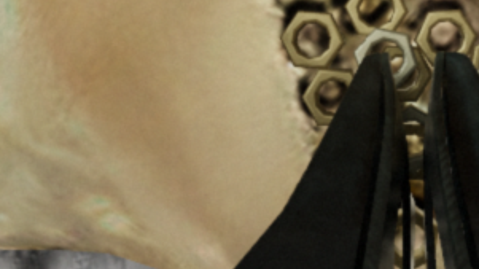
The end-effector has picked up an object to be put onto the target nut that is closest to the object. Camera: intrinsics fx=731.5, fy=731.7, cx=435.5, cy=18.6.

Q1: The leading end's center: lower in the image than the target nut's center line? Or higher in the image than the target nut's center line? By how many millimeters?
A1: 2.6 mm higher
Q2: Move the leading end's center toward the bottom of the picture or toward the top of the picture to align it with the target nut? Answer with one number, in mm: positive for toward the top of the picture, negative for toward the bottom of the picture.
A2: -2.6
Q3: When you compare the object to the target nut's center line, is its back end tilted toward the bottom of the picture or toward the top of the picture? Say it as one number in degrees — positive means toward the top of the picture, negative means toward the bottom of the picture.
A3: 0
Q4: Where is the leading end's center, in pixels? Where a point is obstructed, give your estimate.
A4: (411, 135)
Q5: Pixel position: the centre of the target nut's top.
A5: (412, 152)
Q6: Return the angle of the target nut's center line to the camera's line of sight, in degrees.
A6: 9
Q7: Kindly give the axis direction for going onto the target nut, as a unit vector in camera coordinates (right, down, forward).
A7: [-0.09, 0.02, 1.00]
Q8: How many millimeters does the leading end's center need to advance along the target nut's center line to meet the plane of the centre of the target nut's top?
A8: Can't tell exactly when looking along the axis: about 0 to 7 mm. A look from the side would help.
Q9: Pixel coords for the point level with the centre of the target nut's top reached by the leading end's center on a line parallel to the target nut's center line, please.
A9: (411, 134)
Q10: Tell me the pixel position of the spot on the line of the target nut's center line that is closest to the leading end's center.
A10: (412, 154)
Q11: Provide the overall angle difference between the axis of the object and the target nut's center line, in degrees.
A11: 3
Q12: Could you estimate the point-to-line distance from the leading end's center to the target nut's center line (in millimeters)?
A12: 2.6
